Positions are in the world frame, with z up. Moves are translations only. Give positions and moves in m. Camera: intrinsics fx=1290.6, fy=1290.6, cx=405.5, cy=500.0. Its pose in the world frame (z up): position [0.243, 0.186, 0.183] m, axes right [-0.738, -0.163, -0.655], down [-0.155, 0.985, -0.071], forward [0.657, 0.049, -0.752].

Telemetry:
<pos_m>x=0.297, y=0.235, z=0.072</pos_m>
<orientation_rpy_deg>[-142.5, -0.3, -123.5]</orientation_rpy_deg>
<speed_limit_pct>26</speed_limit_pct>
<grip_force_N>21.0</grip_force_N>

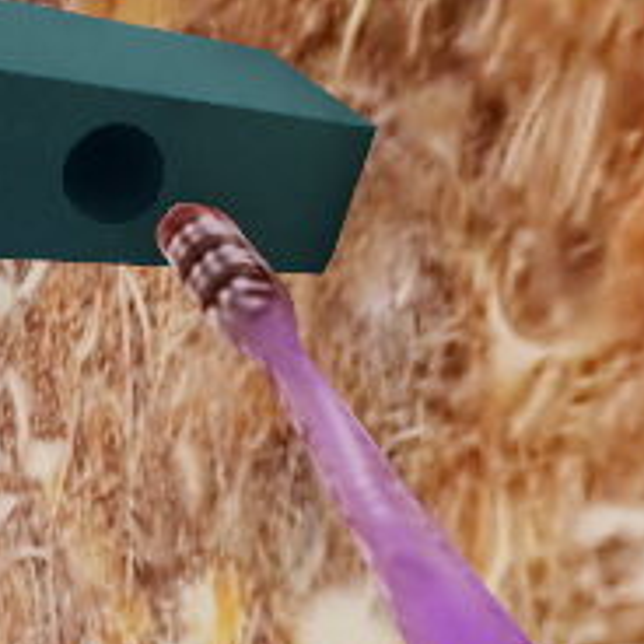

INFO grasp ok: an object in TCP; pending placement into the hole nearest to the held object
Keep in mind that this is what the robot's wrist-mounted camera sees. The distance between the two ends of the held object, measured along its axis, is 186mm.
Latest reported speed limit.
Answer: 26%
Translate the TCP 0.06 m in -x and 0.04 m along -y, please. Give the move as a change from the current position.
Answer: x=-0.060, y=-0.040, z=0.000
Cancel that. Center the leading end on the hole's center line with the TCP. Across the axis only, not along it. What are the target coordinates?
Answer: x=0.298, y=0.236, z=0.076
